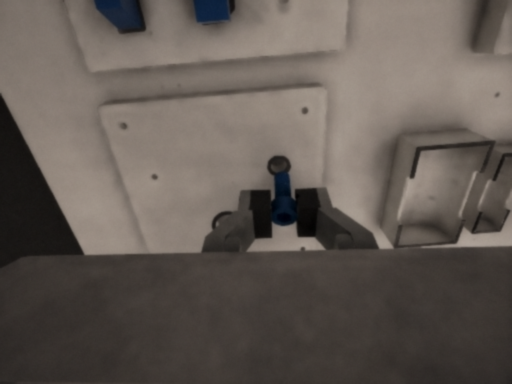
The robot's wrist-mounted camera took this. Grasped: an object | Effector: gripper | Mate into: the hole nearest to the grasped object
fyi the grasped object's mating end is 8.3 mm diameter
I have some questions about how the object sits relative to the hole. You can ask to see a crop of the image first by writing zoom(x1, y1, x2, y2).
zoom(220, 140, 320, 240)
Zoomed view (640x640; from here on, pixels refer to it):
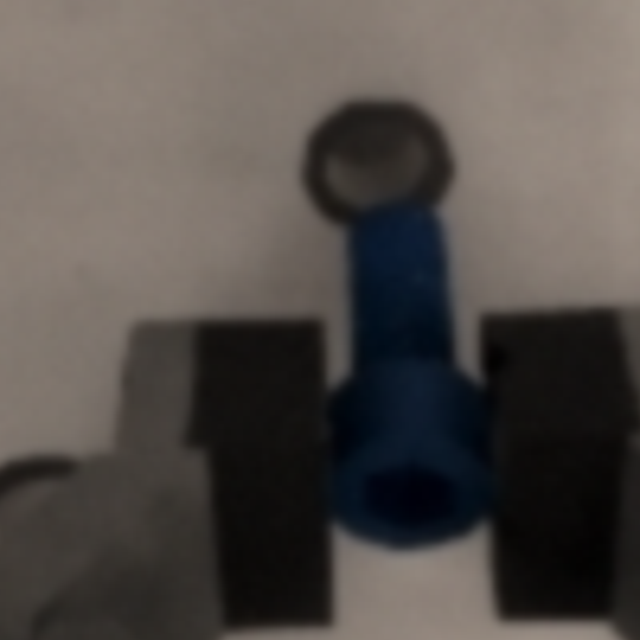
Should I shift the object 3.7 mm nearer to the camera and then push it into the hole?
No. Tilt the object's back end 7 degrees to the right and 13 degrees nearer to the camera, pivoting on its leading end. Then make that move, and push it straight in.
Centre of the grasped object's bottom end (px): [395, 233]
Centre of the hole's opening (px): [377, 167]
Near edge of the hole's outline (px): [365, 121]
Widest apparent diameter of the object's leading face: 99 px
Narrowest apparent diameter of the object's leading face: 73 px
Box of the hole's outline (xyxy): [326, 120, 428, 214]
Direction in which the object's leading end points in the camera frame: [0.03, -0.70, 0.71]
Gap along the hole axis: 5.5 mm
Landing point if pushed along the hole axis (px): [388, 205]
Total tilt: 15 degrees
